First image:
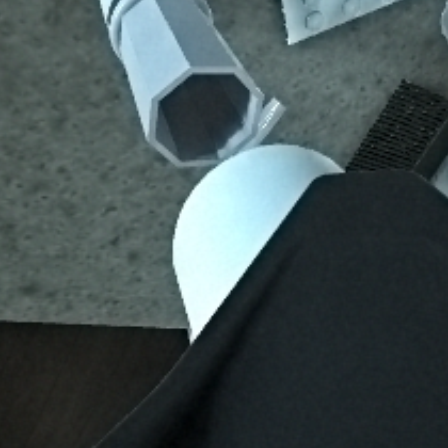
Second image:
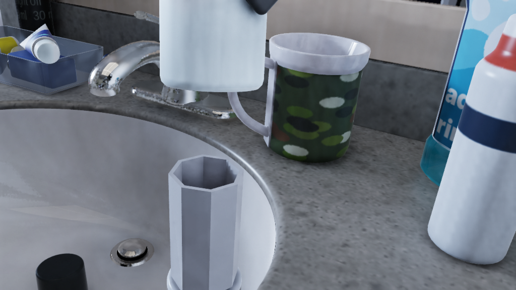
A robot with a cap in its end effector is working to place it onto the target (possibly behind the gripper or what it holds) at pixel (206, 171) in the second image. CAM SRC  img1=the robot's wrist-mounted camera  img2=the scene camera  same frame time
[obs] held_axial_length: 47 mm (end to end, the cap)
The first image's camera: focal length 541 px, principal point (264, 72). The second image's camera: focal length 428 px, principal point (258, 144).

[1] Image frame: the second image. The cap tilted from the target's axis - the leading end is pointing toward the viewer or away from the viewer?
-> Toward
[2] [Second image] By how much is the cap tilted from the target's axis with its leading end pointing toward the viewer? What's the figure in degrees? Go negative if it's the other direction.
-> 13
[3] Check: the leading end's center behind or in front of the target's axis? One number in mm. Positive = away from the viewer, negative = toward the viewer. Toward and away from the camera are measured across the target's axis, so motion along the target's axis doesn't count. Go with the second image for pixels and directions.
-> -2.5
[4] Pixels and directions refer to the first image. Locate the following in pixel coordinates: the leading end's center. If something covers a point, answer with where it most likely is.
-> (265, 228)
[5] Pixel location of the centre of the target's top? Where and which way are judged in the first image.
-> (207, 118)
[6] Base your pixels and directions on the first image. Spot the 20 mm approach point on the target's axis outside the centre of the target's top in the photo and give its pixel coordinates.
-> (237, 179)
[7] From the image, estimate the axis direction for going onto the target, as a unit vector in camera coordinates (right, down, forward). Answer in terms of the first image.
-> [-0.34, -0.45, 0.83]
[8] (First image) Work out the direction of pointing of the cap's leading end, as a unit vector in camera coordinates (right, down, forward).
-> [-0.32, -0.25, 0.92]
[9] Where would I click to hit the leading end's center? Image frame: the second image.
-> (212, 86)
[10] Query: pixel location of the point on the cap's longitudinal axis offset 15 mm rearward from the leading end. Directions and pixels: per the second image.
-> (213, 34)
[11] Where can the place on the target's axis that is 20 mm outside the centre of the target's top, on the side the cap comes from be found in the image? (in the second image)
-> (207, 115)
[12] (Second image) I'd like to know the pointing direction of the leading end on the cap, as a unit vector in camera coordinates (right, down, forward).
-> [-0.05, 0.97, 0.23]
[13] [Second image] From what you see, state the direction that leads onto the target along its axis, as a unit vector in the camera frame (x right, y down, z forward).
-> [-0.07, 0.90, 0.44]
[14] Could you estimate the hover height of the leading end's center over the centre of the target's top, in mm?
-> 30.2
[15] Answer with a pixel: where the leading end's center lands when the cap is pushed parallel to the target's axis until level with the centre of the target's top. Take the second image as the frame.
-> (210, 175)
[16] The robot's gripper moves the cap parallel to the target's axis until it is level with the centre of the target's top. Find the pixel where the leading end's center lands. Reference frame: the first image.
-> (214, 126)
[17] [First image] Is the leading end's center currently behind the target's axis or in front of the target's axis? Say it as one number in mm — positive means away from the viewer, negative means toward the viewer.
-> 2.7
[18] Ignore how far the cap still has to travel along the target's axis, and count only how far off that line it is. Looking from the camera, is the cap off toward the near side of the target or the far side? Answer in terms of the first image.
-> Far side
